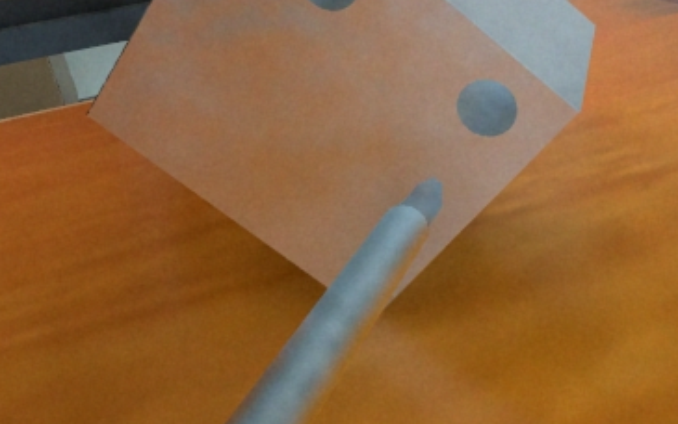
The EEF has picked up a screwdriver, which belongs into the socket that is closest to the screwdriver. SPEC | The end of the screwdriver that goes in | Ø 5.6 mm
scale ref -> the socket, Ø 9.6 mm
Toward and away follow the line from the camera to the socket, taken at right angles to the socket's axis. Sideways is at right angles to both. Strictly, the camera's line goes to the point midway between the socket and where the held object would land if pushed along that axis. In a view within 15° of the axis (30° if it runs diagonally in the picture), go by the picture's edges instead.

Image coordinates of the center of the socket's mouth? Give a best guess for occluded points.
(486,108)

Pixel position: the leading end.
(435,182)

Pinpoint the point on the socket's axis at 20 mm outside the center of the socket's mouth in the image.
(462,168)

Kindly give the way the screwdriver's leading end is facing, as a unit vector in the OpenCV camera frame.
[0.20, -0.43, 0.88]

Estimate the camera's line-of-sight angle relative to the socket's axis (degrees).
26°

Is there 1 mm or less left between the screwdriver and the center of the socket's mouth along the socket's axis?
No

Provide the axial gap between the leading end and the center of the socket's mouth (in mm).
25.6 mm

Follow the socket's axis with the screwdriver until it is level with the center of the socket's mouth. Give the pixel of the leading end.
(471,104)

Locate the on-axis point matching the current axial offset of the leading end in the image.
(453,188)

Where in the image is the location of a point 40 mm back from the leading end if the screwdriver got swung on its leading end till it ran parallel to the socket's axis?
(336,400)

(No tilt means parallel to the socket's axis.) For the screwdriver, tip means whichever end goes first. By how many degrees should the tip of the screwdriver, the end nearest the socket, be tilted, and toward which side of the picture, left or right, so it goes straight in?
5° to the left

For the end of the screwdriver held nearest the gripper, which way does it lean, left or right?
left

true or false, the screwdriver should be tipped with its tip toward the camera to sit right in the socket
true

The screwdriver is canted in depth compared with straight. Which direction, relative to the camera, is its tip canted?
Away from the camera

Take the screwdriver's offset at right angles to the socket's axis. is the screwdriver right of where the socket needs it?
no

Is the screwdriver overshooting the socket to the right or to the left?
left
